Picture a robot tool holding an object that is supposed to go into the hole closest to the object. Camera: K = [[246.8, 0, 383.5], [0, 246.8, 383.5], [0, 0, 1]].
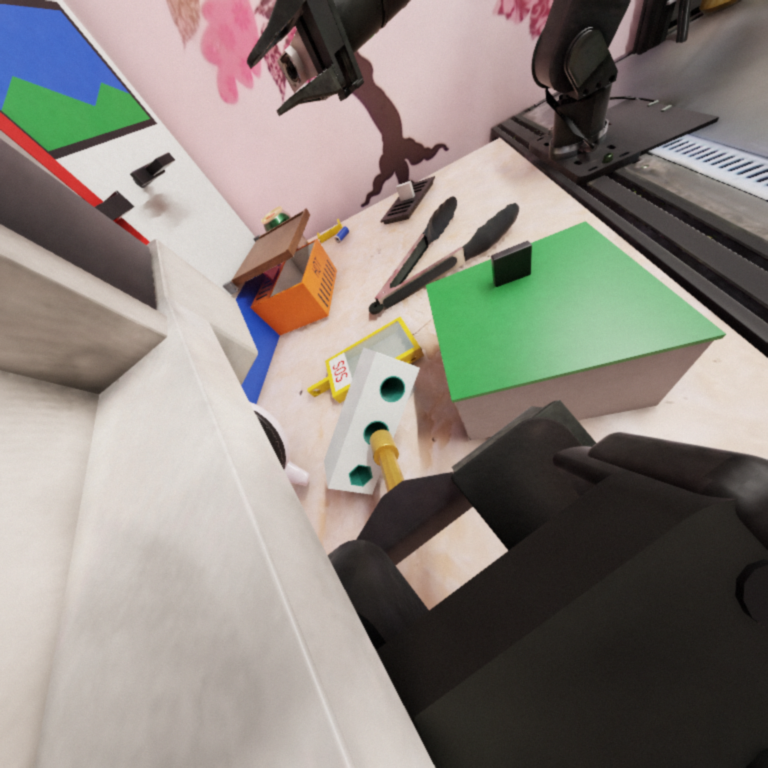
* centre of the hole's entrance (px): (376, 433)
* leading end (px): (380, 438)
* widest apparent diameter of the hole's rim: 24 px
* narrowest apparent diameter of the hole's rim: 21 px
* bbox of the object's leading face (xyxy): [369, 428, 391, 448]
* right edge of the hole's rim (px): (387, 431)
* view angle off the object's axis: 32°
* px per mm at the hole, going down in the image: 1.2
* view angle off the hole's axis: 29°
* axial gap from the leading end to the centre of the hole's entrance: 14 mm
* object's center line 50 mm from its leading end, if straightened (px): (406, 477)
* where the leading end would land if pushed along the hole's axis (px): (375, 431)

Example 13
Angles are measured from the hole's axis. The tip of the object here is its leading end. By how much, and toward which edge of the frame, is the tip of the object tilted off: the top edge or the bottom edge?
5° toward the top edge

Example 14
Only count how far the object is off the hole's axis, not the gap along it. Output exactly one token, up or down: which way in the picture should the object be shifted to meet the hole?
down

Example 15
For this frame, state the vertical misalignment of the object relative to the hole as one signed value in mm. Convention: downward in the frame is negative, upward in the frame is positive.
+2 mm

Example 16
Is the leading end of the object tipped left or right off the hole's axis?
right
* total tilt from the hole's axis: 8°
